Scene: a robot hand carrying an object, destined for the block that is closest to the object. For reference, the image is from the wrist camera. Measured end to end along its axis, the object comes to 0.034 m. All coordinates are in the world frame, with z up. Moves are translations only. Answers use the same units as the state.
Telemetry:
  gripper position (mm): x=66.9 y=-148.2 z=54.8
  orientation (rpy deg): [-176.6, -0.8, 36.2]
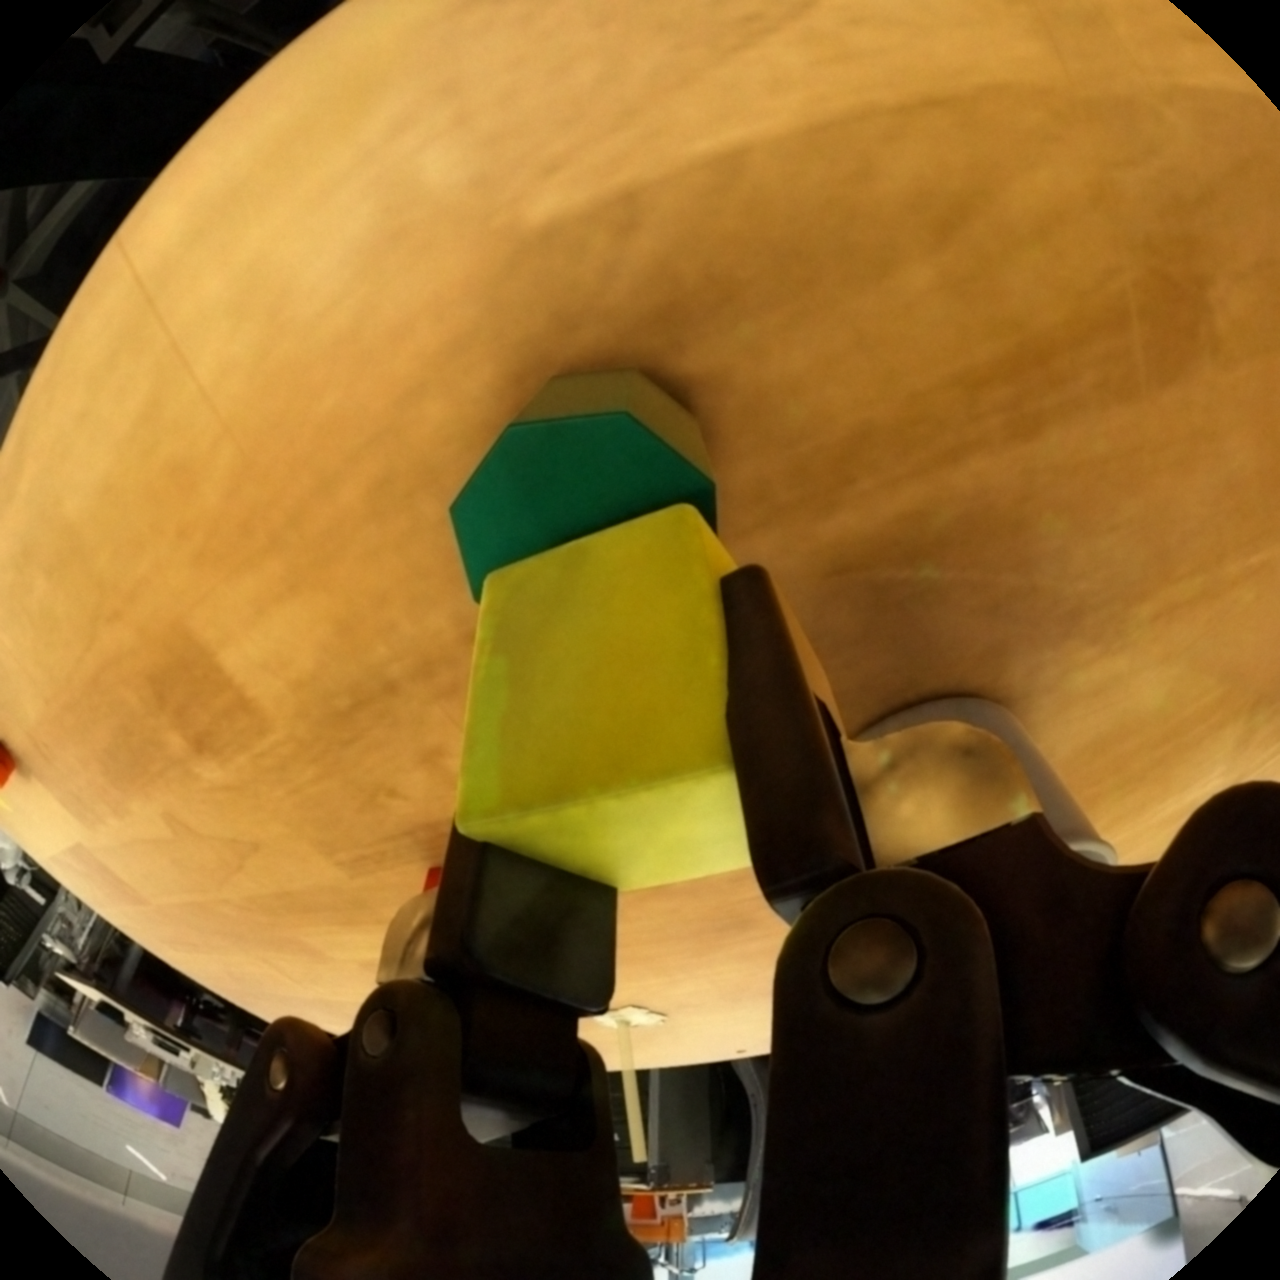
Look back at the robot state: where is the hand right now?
x=66.9 y=-148.2 z=54.8
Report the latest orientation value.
[-176.6, -0.8, 36.2]
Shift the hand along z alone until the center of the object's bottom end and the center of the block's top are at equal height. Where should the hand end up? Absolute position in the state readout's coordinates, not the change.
x=66.9 y=-148.2 z=48.6
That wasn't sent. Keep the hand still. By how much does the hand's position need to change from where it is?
x=0.0 y=0.0 z=0.0
